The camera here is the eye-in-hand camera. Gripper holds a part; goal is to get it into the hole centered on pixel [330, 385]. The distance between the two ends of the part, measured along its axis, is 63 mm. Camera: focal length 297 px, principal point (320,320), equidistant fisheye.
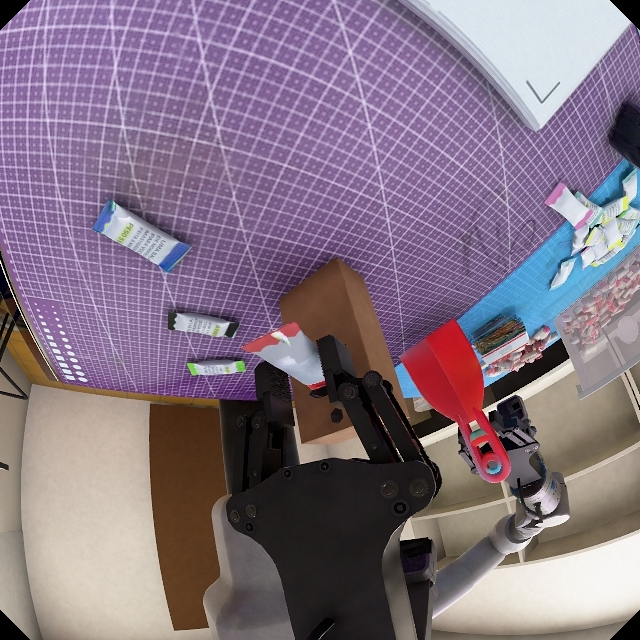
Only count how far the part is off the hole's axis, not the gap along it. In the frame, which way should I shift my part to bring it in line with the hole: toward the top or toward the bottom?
bottom
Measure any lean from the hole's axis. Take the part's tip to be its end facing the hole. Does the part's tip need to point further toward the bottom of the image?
No
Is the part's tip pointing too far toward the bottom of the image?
Yes
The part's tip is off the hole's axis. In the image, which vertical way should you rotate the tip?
Up
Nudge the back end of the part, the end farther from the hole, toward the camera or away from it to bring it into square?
Away from it
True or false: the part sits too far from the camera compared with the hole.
False
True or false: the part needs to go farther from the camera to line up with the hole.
True
